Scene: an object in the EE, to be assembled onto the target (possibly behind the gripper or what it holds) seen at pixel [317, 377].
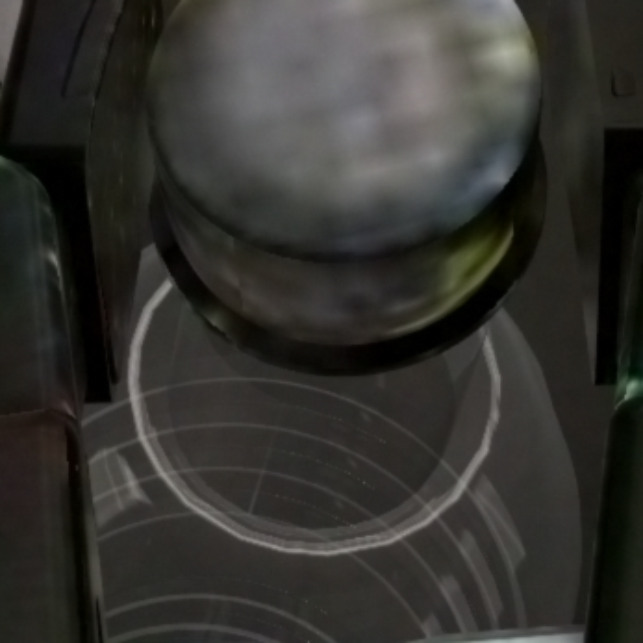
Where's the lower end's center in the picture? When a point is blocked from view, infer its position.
[349, 191]

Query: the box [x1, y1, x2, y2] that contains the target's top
[107, 206, 521, 576]

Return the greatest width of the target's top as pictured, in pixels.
417 px

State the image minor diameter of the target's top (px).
367 px

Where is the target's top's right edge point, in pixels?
[522, 427]

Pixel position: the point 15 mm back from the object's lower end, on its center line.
[343, 98]

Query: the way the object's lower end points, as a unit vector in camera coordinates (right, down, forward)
[-0.02, 0.59, 0.80]

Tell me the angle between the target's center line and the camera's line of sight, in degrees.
32 degrees

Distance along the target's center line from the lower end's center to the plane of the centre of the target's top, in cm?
2.26 cm

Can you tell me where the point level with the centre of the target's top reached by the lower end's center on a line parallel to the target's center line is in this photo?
[312, 342]

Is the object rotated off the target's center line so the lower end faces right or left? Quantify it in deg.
Right, 8 degrees

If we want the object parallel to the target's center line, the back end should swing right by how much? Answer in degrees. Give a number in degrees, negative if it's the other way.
8

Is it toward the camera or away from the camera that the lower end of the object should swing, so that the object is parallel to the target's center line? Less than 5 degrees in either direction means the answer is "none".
Toward

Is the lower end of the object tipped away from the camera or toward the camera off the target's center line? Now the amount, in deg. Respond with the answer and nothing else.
Away, 11 degrees

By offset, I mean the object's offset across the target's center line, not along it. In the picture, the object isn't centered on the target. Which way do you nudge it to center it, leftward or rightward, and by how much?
Rightward, 1.2 mm

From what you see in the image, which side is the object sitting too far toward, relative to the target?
The left

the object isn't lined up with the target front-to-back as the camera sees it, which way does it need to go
forward, toward the camera

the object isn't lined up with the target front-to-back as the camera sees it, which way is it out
back, away from the camera
